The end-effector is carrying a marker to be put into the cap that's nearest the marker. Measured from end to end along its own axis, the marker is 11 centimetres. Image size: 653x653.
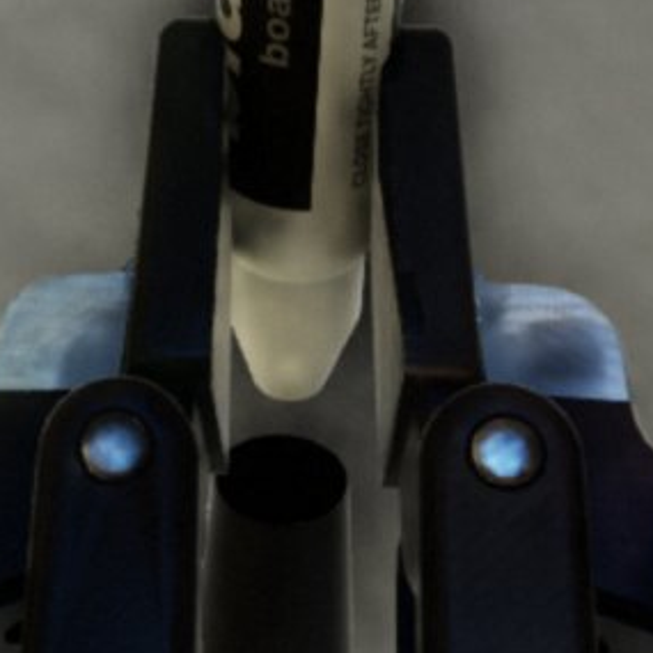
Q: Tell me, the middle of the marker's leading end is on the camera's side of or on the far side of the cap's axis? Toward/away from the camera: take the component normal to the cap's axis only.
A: far side
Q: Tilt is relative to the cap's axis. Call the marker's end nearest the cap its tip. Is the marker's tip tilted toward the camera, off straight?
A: No.
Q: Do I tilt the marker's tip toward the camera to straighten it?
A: Yes.
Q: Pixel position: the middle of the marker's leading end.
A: (289, 374)
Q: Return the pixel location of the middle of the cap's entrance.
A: (281, 480)
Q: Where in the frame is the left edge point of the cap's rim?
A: (214, 476)
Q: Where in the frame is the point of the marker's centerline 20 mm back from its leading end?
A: (297, 227)
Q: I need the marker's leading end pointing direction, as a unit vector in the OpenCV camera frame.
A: [-0.05, 0.89, 0.46]
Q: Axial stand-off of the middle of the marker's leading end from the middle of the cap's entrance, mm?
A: 10.8 mm
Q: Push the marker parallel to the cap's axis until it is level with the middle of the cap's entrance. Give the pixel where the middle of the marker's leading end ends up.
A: (285, 455)
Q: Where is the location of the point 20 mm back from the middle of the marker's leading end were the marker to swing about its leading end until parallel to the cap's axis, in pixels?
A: (298, 213)
